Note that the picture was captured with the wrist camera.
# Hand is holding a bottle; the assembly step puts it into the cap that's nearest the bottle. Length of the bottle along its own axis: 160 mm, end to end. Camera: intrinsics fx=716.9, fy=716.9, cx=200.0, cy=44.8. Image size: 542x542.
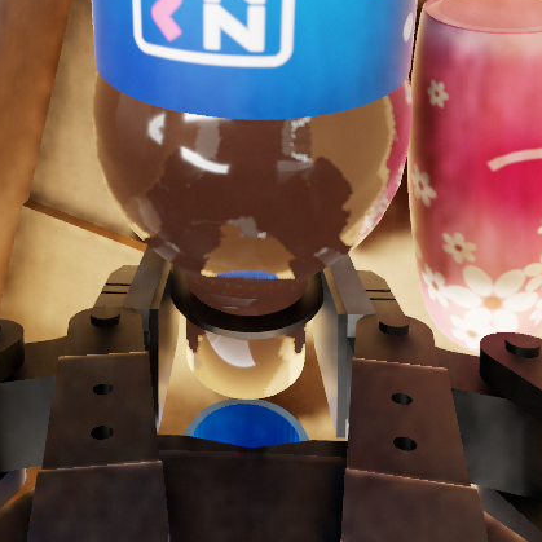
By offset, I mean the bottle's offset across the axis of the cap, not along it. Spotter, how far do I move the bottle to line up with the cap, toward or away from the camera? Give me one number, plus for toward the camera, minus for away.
-2.4 mm
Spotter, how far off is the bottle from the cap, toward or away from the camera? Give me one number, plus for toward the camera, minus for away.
+2.4 mm
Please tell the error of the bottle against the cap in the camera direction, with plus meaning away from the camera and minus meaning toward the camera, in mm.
-2.4 mm
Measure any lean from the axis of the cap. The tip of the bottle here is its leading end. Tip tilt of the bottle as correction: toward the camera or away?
As correction, the tip should be tilted 3° toward the camera.
